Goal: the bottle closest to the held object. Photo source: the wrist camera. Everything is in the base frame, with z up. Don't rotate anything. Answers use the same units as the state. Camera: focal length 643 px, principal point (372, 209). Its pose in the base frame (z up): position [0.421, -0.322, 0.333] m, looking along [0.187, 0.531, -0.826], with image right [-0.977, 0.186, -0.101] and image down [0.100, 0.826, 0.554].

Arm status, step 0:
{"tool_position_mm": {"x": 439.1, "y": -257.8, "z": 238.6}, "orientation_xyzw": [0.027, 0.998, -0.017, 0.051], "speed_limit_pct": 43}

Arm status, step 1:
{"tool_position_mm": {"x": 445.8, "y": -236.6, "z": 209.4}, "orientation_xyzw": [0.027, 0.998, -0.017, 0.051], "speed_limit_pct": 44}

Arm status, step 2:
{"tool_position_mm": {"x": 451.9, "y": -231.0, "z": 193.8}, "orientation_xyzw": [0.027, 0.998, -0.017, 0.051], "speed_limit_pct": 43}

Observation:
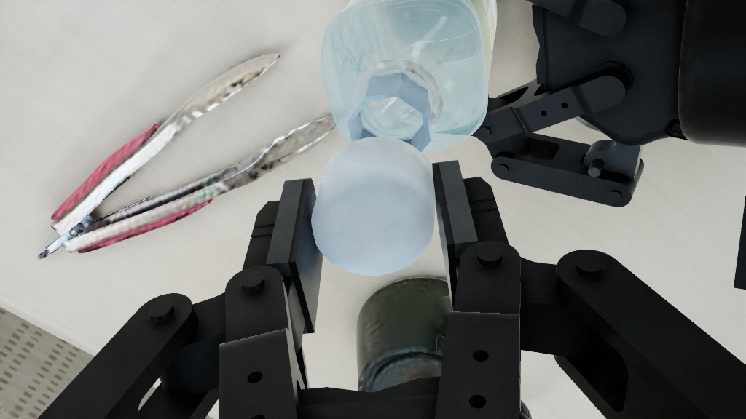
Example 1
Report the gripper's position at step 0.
{"x": 439.1, "y": -257.8, "z": 238.6}

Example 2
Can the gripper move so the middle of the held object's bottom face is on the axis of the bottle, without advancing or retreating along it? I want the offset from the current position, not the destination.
{"x": -0.3, "y": -0.1, "z": 0.0}
